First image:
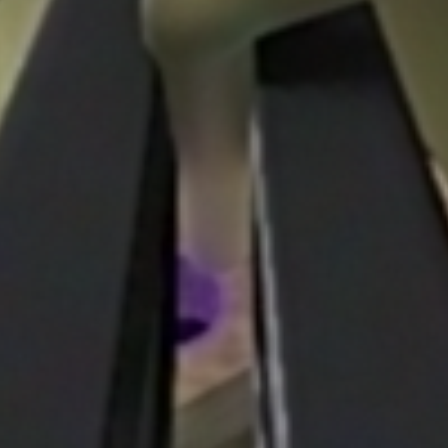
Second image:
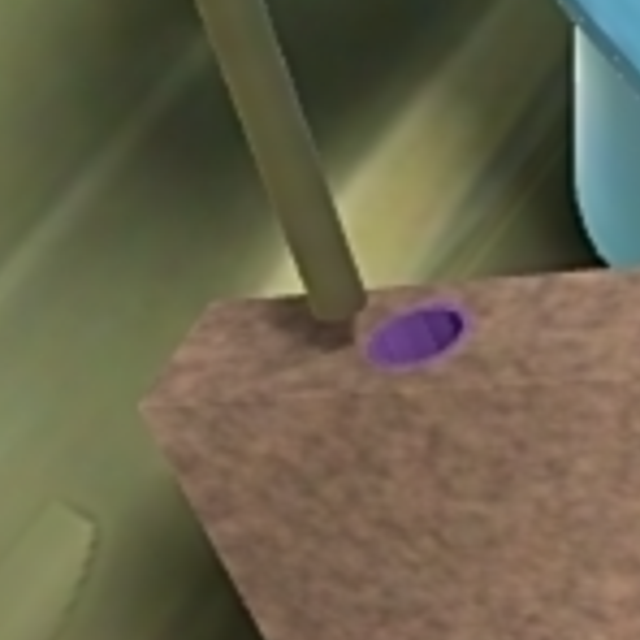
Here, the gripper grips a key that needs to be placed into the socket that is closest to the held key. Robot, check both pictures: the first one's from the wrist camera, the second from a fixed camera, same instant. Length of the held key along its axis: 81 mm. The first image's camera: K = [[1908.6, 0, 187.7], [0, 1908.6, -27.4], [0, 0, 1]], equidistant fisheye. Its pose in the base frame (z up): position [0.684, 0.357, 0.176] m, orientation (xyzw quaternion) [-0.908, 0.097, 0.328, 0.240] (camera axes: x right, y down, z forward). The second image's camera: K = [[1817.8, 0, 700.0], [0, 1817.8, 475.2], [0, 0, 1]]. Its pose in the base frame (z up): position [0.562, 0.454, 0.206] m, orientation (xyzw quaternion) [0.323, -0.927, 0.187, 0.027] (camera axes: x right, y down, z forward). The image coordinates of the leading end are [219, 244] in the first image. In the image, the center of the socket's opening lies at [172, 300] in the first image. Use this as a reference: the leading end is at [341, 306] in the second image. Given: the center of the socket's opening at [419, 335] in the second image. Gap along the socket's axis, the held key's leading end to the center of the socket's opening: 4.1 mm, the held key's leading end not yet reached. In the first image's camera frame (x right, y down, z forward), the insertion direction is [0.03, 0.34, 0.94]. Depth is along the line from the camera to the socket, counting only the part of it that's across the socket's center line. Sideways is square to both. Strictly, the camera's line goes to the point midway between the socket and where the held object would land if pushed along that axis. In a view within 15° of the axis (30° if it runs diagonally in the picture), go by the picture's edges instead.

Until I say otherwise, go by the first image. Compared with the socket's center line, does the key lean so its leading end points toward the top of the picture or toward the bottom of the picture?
up
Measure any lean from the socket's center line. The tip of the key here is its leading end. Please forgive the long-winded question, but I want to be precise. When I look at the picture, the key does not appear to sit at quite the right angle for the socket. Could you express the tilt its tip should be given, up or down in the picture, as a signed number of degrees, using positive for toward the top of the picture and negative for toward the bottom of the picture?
-4°
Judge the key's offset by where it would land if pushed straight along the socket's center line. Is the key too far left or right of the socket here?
right
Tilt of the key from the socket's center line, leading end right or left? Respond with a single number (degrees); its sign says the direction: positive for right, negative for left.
-1
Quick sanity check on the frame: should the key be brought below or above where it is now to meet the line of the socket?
Below
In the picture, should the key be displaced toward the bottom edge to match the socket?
Yes
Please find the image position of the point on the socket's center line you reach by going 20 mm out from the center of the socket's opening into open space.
[160, 248]
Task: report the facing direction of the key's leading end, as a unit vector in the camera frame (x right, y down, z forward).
[0.02, 0.28, 0.96]
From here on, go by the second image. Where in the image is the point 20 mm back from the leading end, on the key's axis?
[253, 72]
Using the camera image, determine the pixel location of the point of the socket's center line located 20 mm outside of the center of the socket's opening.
[328, 114]
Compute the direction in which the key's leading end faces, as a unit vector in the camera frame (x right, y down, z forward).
[0.20, 0.79, 0.57]
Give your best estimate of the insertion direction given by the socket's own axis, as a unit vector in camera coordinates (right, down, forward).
[0.24, 0.75, 0.61]
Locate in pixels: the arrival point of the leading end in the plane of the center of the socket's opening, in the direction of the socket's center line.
[359, 348]
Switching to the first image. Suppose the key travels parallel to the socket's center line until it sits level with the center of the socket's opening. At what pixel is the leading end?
[220, 255]
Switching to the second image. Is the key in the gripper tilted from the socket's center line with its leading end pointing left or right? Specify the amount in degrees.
left, 3°
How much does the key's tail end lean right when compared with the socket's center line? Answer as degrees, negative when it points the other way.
3
